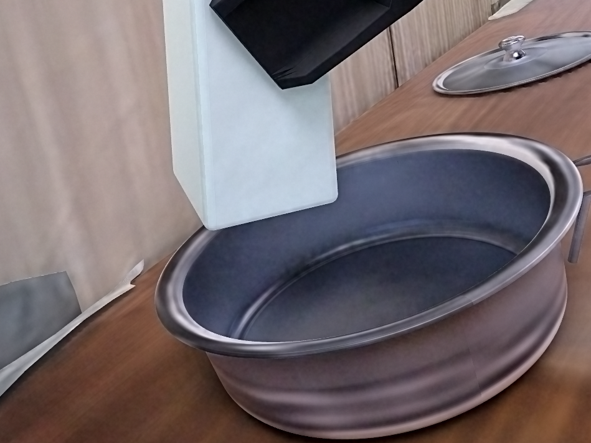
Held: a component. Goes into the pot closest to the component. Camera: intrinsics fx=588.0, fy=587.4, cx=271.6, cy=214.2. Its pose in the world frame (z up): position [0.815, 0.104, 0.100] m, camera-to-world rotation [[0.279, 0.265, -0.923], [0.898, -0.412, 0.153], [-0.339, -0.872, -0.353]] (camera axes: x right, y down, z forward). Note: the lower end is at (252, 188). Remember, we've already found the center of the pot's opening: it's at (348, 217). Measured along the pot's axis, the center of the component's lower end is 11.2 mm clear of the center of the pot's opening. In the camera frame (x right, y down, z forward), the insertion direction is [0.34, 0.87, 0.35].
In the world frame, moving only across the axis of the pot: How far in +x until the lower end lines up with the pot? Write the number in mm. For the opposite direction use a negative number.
17.5

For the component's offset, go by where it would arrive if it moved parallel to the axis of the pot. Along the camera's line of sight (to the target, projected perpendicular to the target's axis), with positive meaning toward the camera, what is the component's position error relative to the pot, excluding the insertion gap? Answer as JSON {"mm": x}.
{"mm": -13.5}

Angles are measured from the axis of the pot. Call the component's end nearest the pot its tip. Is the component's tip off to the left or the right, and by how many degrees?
The left, 16.6°

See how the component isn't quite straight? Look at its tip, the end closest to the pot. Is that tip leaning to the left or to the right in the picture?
Left

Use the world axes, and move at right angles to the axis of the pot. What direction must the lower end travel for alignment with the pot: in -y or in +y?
+y

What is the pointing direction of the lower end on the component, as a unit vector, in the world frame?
[-0.23, -0.24, -0.94]

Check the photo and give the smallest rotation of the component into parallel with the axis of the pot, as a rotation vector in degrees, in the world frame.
[14, -14, 0]

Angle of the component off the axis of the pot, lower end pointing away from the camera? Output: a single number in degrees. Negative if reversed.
10.5

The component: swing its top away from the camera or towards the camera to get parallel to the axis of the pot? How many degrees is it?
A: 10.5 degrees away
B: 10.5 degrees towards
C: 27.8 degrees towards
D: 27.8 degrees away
A
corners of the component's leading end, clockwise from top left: (172, 174), (286, 151), (340, 203), (207, 235)
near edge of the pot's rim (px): (404, 315)
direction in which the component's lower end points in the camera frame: [0.04, 0.86, 0.51]
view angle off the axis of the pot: 66.5 degrees
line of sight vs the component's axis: 62.0 degrees
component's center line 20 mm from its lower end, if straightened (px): (223, 116)
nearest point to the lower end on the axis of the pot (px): (334, 176)
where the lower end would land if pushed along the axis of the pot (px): (266, 225)
